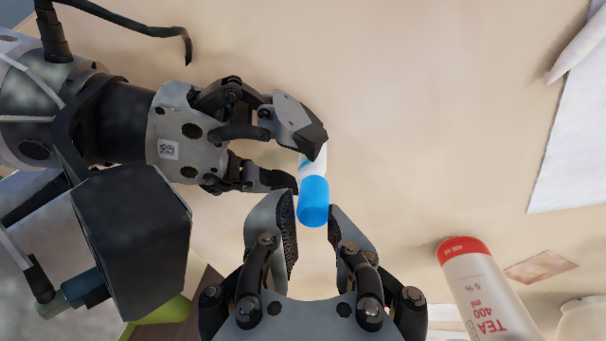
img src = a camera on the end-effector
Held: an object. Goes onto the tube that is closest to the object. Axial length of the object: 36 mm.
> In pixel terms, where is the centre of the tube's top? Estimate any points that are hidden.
[310, 182]

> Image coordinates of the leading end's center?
[314, 187]

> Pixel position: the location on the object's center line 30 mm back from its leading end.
[313, 211]

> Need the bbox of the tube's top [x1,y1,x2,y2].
[297, 172, 323, 191]

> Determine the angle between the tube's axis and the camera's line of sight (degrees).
41°

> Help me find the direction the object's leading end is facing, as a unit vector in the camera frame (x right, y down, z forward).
[0.07, -0.50, 0.86]

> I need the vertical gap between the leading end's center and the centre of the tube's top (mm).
2.8 mm

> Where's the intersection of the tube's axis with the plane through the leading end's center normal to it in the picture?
[310, 184]

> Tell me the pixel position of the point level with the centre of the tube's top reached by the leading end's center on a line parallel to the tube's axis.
[314, 185]

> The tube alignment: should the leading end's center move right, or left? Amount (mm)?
Left, 3.6 mm

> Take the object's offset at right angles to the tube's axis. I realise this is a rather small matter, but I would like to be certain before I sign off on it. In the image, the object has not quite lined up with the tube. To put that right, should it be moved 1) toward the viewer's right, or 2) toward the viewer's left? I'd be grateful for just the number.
2

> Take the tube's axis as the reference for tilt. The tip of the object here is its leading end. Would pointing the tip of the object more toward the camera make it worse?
No

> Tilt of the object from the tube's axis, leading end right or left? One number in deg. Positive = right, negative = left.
0

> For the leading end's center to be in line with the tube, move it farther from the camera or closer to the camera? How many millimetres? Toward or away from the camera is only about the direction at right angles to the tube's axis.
Closer, 2.7 mm

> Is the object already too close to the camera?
No
